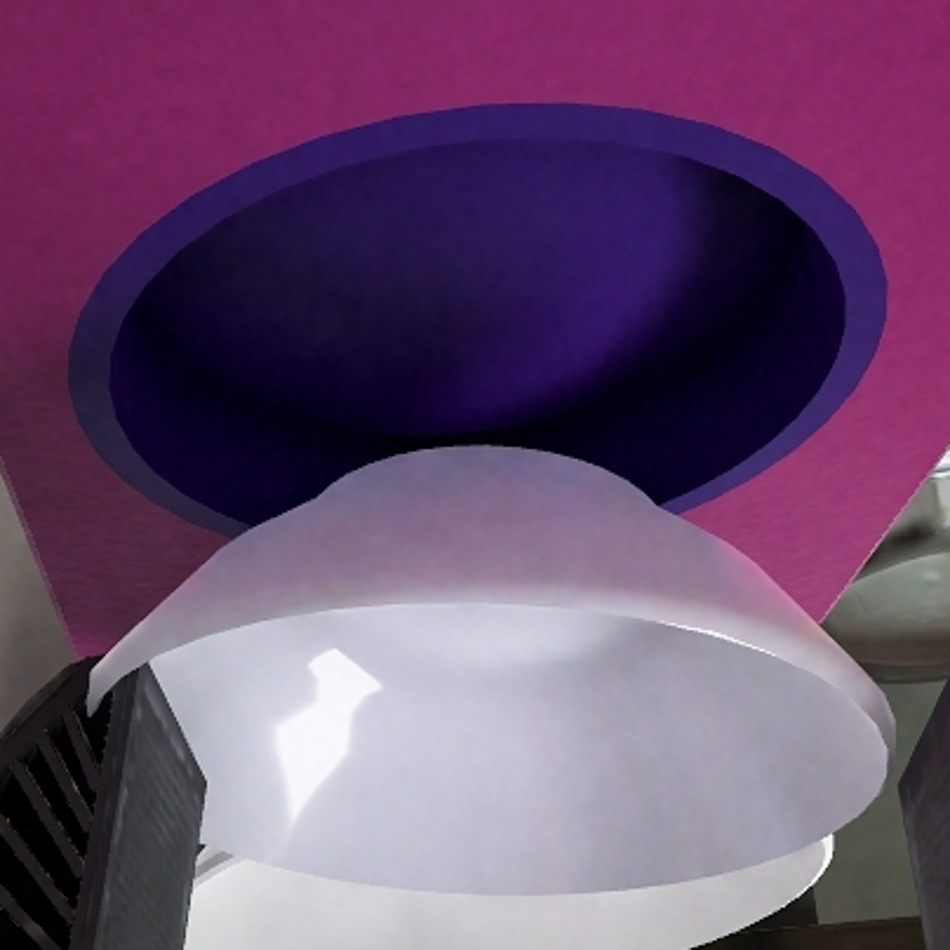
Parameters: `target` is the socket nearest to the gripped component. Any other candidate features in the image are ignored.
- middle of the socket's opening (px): [476, 388]
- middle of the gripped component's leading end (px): [484, 546]
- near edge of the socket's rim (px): [449, 143]
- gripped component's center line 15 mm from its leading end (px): [481, 688]
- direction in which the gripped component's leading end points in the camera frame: [0.05, -0.85, 0.52]
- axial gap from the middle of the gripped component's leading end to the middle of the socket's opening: 6 mm
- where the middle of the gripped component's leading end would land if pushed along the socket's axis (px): [478, 492]
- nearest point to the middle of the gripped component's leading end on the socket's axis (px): [483, 447]
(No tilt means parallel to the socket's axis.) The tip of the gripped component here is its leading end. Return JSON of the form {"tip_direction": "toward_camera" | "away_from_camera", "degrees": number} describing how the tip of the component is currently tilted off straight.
{"tip_direction": "away_from_camera", "degrees": 4}
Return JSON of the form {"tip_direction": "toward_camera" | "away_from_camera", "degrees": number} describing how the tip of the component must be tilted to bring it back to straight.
{"tip_direction": "toward_camera", "degrees": 4}
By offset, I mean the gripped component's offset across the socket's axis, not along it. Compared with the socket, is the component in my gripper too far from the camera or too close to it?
It's too far from the camera.
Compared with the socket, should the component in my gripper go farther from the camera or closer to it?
It should go closer to the camera.
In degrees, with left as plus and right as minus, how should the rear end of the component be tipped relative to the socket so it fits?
-7°
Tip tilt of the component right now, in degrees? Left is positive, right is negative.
-7°
